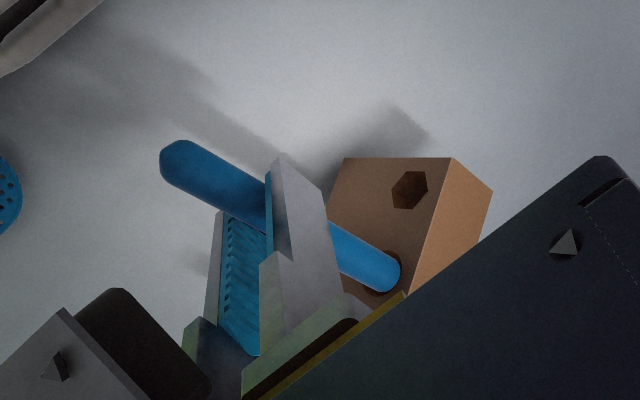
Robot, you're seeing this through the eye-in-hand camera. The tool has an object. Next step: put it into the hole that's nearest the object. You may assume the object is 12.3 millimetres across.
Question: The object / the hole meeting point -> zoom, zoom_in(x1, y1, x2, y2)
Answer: zoom_in(330, 220, 440, 330)
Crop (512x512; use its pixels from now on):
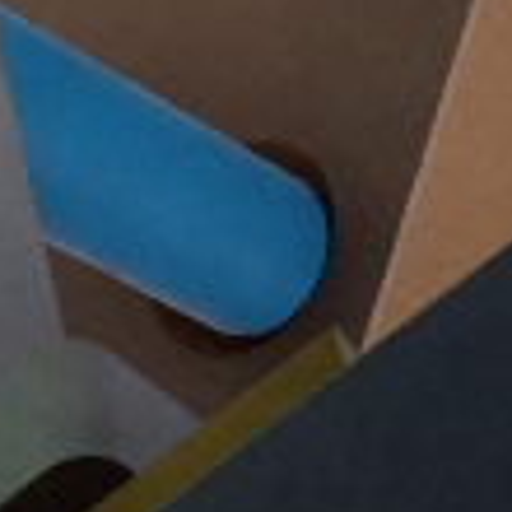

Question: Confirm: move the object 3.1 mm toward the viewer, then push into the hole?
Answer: No. That move goes the wrong way. Shift the object 3.1 mm away from the viewer. Then guide it straight in.

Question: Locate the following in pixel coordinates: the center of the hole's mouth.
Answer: (239, 247)

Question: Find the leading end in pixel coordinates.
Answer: (259, 255)

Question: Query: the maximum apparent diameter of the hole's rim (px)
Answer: 231 px

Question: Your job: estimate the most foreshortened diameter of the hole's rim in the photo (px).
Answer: 168 px

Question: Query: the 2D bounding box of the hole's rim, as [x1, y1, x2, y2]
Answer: [148, 140, 334, 357]

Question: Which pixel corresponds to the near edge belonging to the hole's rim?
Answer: (314, 292)

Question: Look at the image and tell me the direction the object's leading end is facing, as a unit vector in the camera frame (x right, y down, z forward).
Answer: [0.64, 0.39, 0.66]

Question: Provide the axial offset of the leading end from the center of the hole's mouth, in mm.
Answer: 1.1 mm

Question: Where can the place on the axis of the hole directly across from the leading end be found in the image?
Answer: (231, 242)

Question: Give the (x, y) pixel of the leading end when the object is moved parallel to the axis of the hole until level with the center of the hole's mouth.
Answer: (268, 260)
